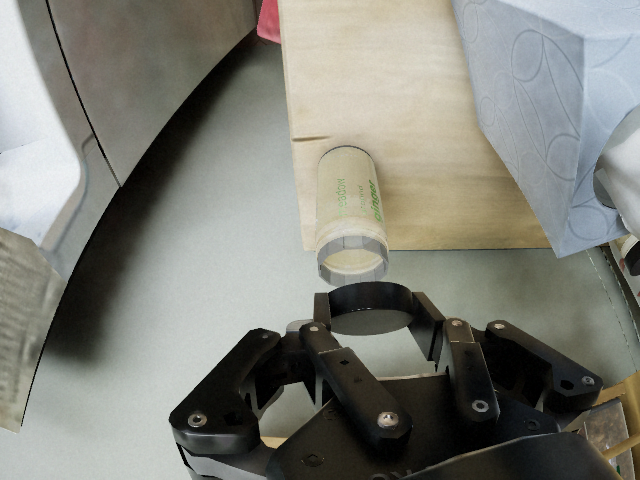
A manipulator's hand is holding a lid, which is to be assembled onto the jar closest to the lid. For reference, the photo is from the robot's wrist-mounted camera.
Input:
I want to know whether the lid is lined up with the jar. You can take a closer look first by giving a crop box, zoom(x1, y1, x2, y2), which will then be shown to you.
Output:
zoom(260, 150, 450, 340)
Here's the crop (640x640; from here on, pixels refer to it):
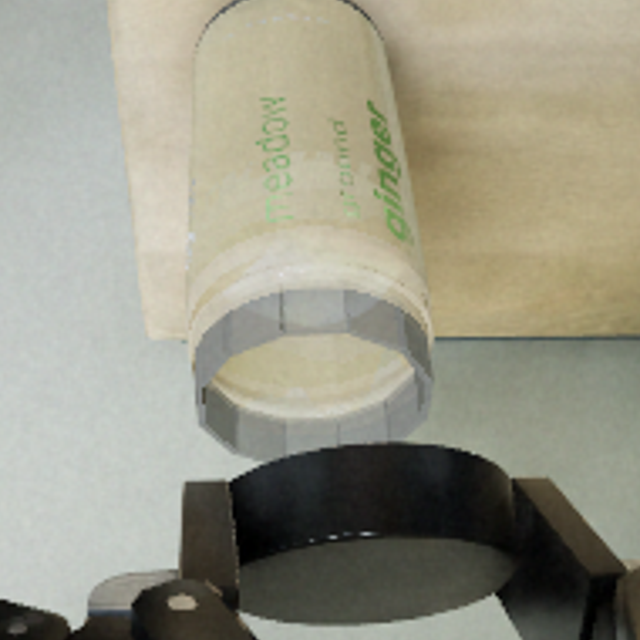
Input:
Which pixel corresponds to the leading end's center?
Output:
(362, 504)
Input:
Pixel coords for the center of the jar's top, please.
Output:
(314, 404)
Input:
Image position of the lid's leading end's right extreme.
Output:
(510, 492)
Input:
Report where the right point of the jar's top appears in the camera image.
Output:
(434, 395)
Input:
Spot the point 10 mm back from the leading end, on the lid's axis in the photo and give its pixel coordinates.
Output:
(366, 562)
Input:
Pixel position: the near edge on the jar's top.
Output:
(306, 328)
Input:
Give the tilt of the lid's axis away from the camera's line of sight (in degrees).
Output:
69
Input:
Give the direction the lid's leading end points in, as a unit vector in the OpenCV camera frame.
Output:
[0.00, -0.85, 0.53]
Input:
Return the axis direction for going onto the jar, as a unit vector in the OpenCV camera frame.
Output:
[0.02, -0.76, 0.65]
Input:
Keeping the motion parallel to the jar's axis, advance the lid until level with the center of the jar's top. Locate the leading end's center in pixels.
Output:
(353, 394)
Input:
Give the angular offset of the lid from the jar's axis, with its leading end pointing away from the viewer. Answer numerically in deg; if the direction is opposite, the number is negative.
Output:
-9
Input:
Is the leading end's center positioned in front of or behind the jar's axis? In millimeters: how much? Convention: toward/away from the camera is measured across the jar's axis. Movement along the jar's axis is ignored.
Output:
2.3 mm in front
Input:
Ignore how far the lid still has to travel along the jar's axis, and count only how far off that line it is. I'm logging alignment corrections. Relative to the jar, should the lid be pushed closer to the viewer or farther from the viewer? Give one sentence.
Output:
It should be pushed farther from the viewer.
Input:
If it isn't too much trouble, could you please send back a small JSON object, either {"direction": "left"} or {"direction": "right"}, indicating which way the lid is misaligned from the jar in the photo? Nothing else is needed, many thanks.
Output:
{"direction": "right"}
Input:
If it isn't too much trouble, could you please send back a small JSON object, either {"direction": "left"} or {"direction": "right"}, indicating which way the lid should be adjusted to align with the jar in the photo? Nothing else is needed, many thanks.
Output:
{"direction": "left"}
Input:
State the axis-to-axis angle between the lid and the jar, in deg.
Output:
9
